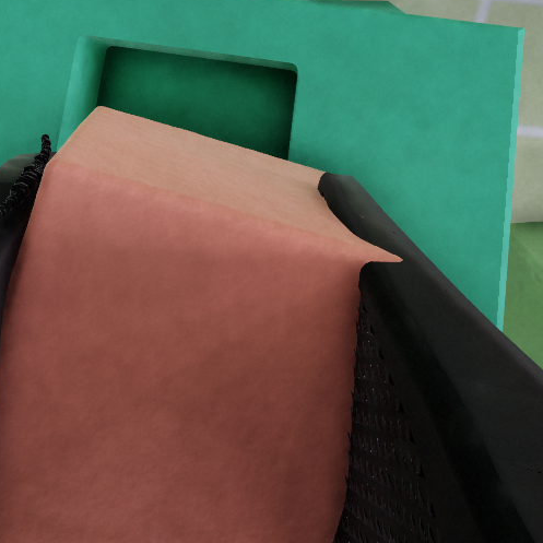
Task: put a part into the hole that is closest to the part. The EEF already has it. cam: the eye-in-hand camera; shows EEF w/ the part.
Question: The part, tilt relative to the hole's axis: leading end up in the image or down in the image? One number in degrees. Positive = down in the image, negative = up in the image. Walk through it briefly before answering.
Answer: Leading end at (177, 261)
30 mm back along its center line: (173, 378)
If it were straight, that would be at (126, 325)
The difference has a component of 52.7 px down in the image
At about 11.42 px/mm, that's 52.7 / 11.42 = 4.6 mm
Its back end leans asin(4.6 / 30) = 9° that way, so its leading end points up in the image
Answer: -9
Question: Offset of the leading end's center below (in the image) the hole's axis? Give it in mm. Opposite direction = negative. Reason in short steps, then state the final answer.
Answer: Leading end at (177, 261), hole at (166, 166)
Gap along the axis ≈ 9.6 mm
Pushed straight in, it lands at (188, 248)
Its miss has a component of 81.7 px down in the image
Scale that way ≈ 6.83 px/mm
Offset = 81.7 / 6.83 = 12.0 mm
Answer: 12.0
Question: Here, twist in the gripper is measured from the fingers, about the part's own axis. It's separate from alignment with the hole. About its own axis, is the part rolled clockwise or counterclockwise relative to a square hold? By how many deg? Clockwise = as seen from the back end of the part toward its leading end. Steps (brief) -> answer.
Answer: Across its leading end, its midline runs from (57, 224) to (299, 298)
Square in the fingers, that would run from (52, 249) to (304, 273)
So it's rolled about 12° clockwise
Answer: clockwise, 12 degrees
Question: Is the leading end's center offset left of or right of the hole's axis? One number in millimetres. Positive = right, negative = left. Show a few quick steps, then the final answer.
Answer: Leading end at (177, 261), hole at (166, 166)
Gap along the axis ≈ 9.6 mm
Pushed straight in, it lands at (188, 248)
Its miss has a component of 21.7 px right
Scale that way ≈ 6.46 px/mm
Offset = 21.7 / 6.46 = 3.4 mm
Answer: 3.4
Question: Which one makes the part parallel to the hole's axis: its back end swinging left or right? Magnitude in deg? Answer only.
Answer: left, 9 degrees
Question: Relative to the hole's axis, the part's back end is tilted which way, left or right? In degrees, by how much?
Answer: right, 9 degrees
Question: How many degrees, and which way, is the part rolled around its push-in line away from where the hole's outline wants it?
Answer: 8° clockwise.
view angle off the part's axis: 20 degrees
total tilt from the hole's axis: 12 degrees
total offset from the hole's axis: 12.4 mm
